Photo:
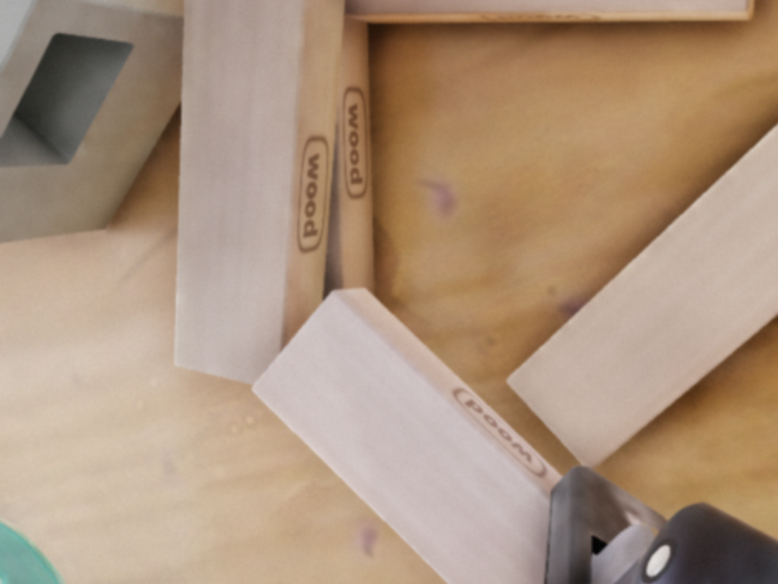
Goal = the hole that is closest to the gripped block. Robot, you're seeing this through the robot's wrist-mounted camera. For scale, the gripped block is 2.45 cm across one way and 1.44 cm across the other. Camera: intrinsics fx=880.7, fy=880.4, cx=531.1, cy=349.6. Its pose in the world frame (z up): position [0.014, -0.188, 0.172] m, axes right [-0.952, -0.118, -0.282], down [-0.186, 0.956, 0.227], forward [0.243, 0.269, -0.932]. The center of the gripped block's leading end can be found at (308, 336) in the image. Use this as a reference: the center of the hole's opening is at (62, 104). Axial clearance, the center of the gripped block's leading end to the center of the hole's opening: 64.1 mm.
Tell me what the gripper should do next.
Turn the gripped block 9.2° anticlockwise, as seen from its rear end. Then slide it straight in.

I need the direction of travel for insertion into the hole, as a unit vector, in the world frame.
[0.84, -0.54, 0.00]

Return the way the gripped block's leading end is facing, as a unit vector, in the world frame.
[0.84, -0.55, -0.03]

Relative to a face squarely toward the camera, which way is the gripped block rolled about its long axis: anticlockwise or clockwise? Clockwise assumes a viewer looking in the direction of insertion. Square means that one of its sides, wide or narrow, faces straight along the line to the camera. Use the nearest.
Anticlockwise

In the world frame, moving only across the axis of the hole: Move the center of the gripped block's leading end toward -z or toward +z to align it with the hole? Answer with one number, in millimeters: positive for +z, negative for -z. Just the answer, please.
0.2
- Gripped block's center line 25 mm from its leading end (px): (405, 430)
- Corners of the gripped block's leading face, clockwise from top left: (332, 288), (364, 286), (286, 379), (248, 389)
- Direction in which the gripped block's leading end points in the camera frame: [-0.72, -0.68, 0.08]
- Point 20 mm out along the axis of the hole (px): (138, 174)
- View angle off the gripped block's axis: 74.5°
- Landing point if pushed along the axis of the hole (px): (62, 106)
